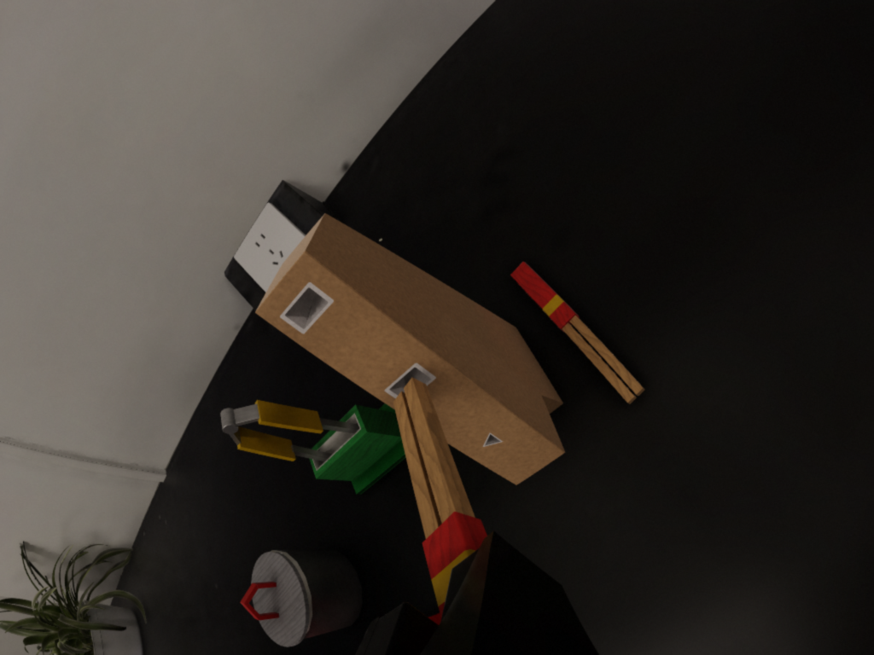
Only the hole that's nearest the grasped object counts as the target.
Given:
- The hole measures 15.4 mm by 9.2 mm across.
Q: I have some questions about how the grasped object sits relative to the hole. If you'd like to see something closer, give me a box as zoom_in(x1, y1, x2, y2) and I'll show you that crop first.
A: zoom_in(320, 330, 480, 490)
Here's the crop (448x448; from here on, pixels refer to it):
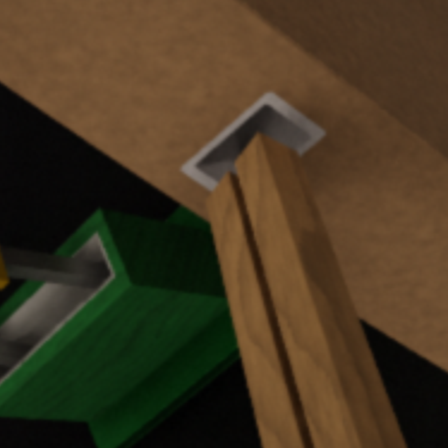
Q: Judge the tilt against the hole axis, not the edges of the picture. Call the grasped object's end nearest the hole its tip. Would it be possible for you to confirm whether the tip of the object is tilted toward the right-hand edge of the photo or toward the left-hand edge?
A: It is tilted toward the left-hand edge.
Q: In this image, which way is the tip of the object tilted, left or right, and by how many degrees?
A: Left, 7 degrees
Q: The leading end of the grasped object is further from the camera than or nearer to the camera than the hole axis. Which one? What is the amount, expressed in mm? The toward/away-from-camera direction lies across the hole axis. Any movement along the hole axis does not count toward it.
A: Nearer, 2 mm
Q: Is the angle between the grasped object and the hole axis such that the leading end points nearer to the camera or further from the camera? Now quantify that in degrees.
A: Further, 7°
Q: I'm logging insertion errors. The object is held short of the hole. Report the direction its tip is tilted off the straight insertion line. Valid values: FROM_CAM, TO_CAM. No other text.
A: FROM_CAM
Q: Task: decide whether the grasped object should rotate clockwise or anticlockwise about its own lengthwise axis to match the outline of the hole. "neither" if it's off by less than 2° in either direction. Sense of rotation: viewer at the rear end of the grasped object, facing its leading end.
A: Clockwise
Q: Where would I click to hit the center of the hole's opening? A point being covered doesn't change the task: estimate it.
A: (252, 151)
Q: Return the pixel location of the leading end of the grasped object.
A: (251, 176)
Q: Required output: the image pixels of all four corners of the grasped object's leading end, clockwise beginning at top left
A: (258, 130), (299, 151), (244, 220), (203, 200)
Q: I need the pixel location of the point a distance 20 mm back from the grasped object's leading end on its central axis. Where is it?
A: (276, 262)
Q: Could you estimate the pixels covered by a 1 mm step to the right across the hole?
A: 6.9
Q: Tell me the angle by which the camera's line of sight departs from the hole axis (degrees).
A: 39°
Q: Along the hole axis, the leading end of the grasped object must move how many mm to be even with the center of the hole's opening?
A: 8 mm
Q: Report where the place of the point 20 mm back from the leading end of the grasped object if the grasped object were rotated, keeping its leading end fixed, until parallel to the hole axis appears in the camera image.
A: (257, 278)
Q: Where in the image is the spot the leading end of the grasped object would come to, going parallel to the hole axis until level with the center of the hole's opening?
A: (249, 139)
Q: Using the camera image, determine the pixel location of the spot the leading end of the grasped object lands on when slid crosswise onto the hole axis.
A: (254, 188)
